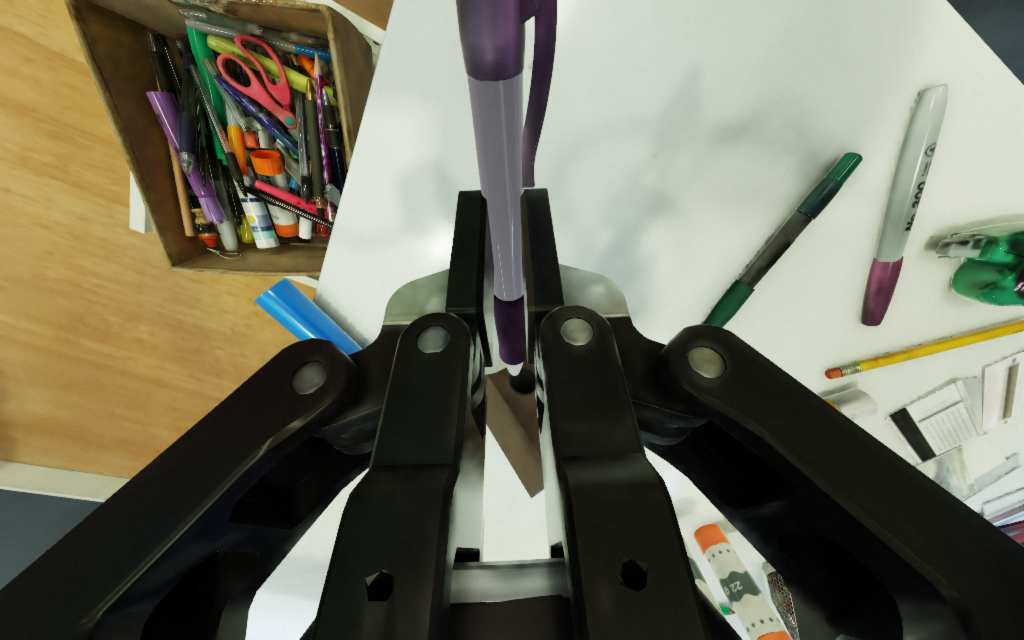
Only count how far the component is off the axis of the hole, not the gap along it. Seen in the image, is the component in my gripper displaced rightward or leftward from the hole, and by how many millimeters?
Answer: Leftward, 5.2 mm

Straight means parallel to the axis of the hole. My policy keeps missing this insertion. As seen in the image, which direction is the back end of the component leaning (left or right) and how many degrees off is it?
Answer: Left, 9 degrees

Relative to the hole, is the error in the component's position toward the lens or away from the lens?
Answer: Away from the lens

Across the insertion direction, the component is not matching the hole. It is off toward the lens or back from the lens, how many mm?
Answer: Back from the lens, 1.7 mm.

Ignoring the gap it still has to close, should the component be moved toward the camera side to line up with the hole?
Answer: Yes

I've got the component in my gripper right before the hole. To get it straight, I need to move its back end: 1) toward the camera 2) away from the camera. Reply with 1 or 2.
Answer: 2

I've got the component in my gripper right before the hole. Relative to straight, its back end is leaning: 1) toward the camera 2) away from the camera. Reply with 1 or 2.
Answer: 1

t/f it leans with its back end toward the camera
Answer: true
